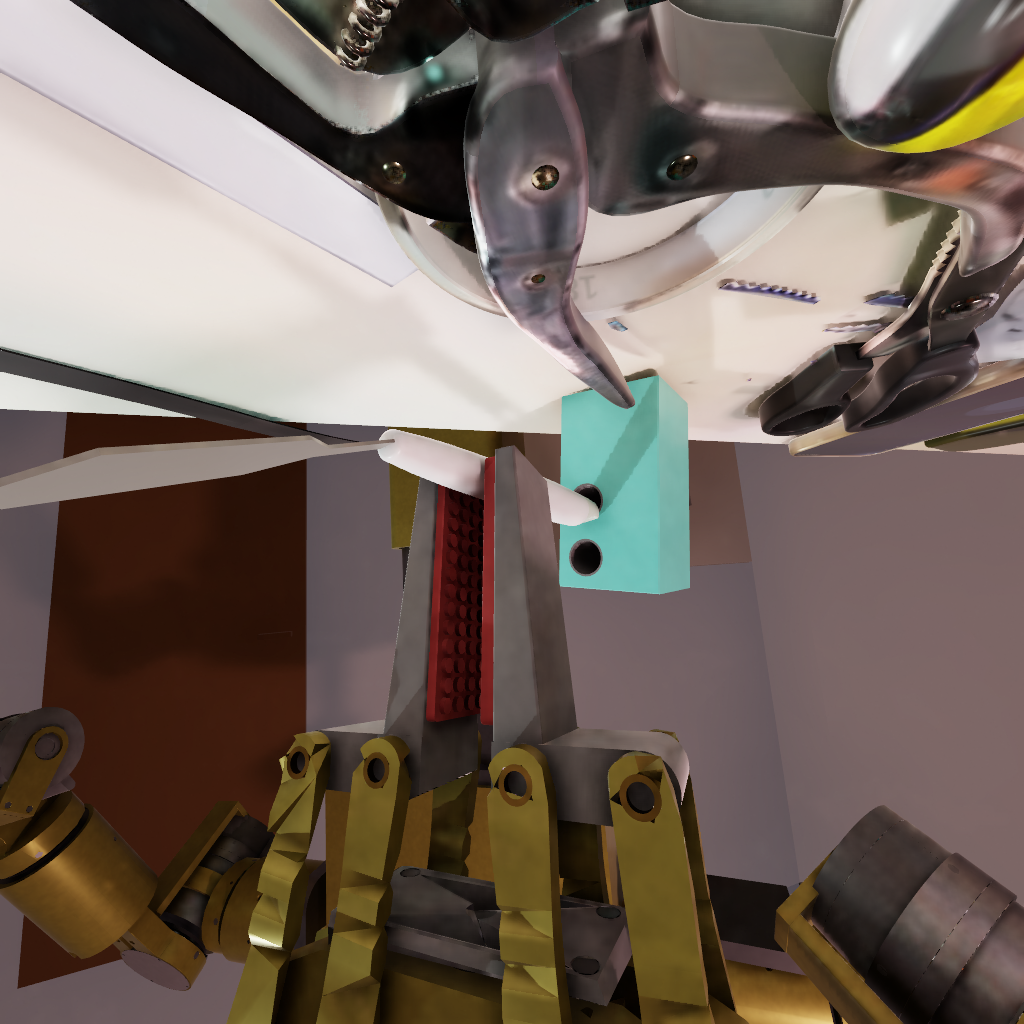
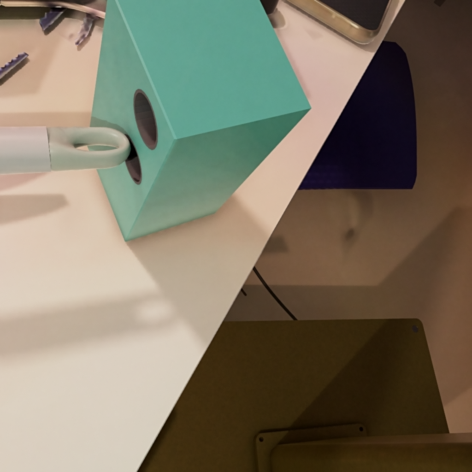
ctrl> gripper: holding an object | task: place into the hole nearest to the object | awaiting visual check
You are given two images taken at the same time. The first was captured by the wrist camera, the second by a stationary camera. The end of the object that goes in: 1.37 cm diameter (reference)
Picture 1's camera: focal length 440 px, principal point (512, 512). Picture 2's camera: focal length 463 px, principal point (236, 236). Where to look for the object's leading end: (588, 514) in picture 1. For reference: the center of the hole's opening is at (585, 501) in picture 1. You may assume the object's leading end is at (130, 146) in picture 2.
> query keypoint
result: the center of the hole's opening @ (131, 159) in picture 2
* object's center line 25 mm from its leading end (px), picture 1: (572, 509)
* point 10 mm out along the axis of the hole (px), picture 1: (575, 499)
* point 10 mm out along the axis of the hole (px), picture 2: (102, 166)
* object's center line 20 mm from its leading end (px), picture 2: (65, 148)
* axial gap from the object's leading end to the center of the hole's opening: 1 mm
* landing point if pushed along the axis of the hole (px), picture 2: (132, 146)
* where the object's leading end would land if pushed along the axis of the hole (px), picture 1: (589, 514)
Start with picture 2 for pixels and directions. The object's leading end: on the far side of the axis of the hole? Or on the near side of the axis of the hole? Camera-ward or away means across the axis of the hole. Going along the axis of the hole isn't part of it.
near side
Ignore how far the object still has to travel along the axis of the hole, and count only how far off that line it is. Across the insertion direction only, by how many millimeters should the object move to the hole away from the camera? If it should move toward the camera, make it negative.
+5 mm
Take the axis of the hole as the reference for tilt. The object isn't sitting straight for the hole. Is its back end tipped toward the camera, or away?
Away
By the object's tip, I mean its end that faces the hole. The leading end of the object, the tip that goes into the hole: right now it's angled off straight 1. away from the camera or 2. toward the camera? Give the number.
2
